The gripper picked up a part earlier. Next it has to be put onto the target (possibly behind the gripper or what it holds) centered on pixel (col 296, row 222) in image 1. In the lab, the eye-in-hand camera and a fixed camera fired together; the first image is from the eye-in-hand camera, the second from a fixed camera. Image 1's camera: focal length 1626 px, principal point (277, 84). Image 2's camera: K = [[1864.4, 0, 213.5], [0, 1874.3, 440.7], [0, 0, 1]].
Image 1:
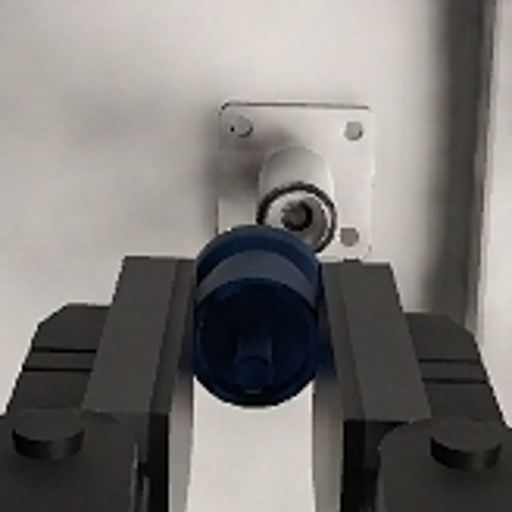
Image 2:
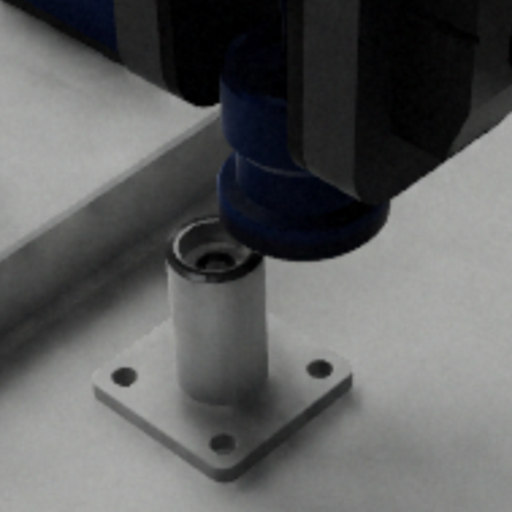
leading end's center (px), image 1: (256, 289)
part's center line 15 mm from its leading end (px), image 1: (254, 345)
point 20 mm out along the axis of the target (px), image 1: (299, 288)
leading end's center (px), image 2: (303, 209)
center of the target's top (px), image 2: (214, 245)
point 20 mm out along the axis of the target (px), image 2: (203, 43)
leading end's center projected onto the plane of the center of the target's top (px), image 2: (303, 225)
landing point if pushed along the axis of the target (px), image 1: (257, 283)
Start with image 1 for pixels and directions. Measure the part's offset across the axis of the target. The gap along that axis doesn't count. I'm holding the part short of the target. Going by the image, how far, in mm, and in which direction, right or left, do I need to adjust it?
4.1 mm, right
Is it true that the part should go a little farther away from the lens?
No
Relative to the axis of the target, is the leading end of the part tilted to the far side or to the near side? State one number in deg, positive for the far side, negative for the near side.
-1
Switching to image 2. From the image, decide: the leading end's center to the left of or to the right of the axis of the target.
right
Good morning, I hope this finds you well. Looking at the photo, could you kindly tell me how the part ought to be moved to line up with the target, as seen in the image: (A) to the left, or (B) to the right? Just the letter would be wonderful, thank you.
A
